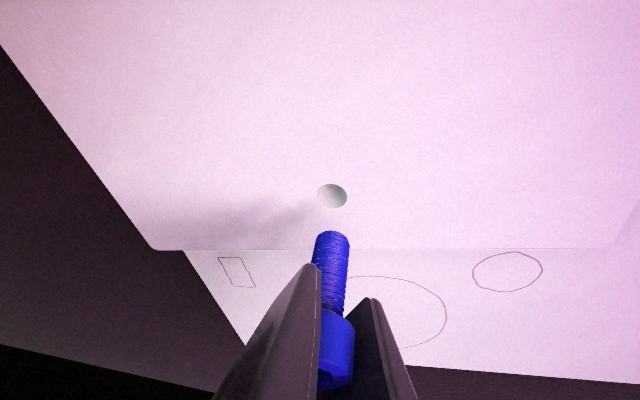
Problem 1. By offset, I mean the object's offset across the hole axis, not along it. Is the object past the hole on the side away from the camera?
No

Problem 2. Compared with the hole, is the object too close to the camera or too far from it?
Too close

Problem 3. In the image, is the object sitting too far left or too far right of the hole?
Right
